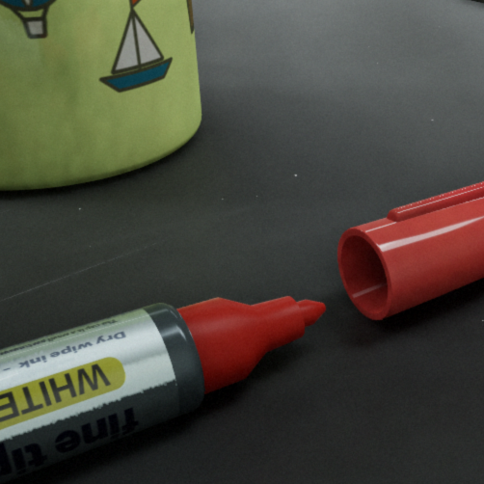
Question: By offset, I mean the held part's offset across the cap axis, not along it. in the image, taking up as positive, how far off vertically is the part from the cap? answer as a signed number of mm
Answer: -3.1 mm
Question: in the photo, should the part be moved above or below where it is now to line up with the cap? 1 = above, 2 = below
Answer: 1
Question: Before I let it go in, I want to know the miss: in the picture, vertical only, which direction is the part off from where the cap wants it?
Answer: Down
